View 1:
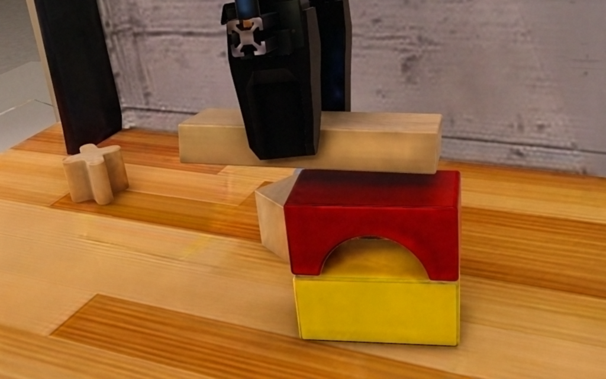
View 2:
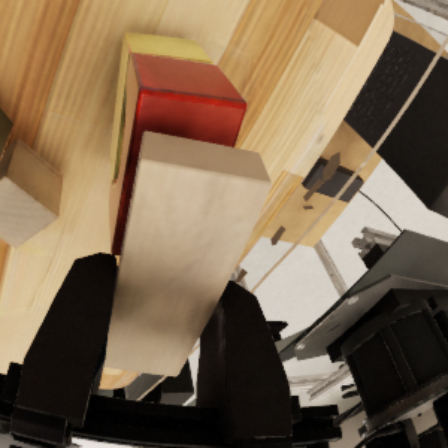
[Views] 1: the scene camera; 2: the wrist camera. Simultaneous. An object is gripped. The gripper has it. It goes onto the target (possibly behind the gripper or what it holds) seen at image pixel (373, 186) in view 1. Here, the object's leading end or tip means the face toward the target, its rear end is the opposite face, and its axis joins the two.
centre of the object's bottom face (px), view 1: [311, 158]
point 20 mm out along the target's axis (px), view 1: [370, 135]
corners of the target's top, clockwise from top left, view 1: [300, 167], [461, 169], [458, 208], [282, 204]
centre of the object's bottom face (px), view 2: [165, 268]
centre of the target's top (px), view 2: [172, 190]
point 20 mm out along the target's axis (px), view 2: [185, 239]
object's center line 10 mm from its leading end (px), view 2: [164, 293]
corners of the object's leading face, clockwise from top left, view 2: [143, 129], [260, 151], [177, 346], [104, 336]
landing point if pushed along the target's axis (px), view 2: [160, 241]
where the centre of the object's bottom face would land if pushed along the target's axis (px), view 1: [314, 186]
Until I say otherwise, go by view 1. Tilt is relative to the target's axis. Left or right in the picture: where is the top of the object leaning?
Right
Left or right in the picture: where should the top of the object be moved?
Left
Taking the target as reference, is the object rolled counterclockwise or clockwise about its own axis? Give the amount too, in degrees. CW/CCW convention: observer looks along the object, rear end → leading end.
counterclockwise, 0.2°
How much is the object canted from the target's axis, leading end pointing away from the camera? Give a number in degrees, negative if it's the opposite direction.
-9.5
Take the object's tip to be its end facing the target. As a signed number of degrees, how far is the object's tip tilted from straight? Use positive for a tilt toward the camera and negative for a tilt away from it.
+9.5°
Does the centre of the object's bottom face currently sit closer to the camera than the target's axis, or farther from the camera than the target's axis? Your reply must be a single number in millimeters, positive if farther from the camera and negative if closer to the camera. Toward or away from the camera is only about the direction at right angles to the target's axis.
4
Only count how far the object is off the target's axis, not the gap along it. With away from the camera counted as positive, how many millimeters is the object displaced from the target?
4 mm
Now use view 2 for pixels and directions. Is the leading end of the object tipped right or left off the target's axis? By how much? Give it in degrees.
right, 8.7°
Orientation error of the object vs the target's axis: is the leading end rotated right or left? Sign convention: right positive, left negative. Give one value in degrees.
8.7
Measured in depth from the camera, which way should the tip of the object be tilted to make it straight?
Toward the camera
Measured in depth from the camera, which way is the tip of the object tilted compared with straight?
Away from the camera
